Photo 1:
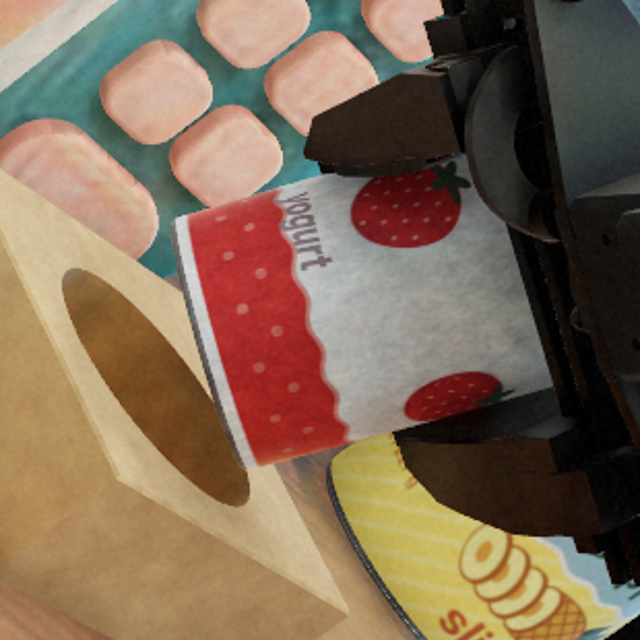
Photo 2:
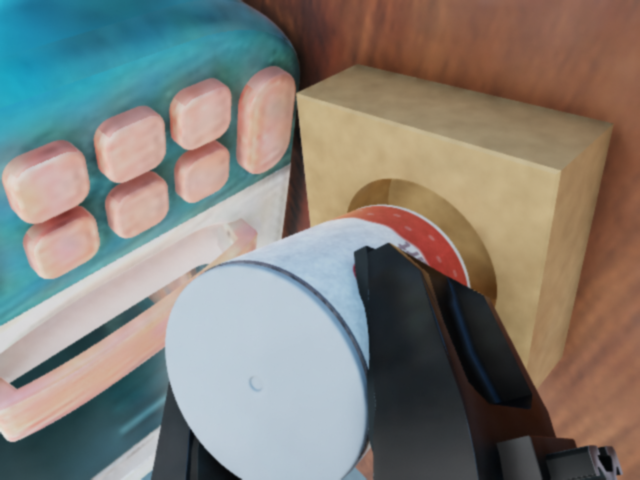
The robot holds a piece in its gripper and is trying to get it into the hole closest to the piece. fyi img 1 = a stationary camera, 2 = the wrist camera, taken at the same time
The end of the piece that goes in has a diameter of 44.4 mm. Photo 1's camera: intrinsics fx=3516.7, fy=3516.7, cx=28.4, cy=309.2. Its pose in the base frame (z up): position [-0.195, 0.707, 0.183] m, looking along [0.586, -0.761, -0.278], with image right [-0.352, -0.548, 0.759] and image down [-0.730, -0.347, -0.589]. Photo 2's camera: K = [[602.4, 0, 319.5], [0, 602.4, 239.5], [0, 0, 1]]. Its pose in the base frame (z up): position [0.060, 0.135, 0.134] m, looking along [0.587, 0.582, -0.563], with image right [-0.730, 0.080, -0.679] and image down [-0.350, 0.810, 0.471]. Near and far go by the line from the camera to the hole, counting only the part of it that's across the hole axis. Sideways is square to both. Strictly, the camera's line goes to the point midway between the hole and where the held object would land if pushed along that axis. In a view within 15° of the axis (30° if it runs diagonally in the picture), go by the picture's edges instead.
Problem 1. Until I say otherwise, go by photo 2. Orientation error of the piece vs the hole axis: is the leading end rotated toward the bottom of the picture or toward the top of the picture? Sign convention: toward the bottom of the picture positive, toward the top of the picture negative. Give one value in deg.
2
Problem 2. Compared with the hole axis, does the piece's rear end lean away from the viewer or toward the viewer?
Toward
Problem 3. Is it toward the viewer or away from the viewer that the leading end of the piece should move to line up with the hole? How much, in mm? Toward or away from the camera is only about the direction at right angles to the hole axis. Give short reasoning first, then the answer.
Photo 2: leading end at [389, 286], hole at [414, 261]
Photo 1: leading end at [206, 345], hole at [157, 386]
Let g be the gap along the axis, d the offset away from photo 2's camera, and s the offset downward in photo 2
s ≈ 0.7 mm
In photo 2 it looks 9.1 mm out along the axis: 0.76 g + 0.64 d = 9.1
In photo 1 it looks -0.4 mm across the axis (down is positive): -0.95 d + 0.32 s = -0.4
Solving: g = 11.4 mm, d = 0.7 mm
Final answer: 0.7 mm toward
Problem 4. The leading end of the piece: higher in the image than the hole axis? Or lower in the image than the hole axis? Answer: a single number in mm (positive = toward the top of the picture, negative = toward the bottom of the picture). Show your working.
Leading end at [389, 286], hole at [414, 261]
Gap along the axis ≈ 11.4 mm
Pushed straight in, it lands at [415, 264]
Its miss has a component of 2.7 px toward the bottom of the picture
Scale that way ≈ 3.69 px/mm
Offset = 2.7 / 3.69 = 0.7 mm
Final answer: -0.7
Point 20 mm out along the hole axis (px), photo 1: [248, 316]
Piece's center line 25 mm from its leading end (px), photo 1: [350, 305]
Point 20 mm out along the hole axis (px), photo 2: [368, 300]
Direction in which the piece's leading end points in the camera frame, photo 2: [0.50, -0.23, 0.83]
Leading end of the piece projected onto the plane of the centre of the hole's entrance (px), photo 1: [154, 385]
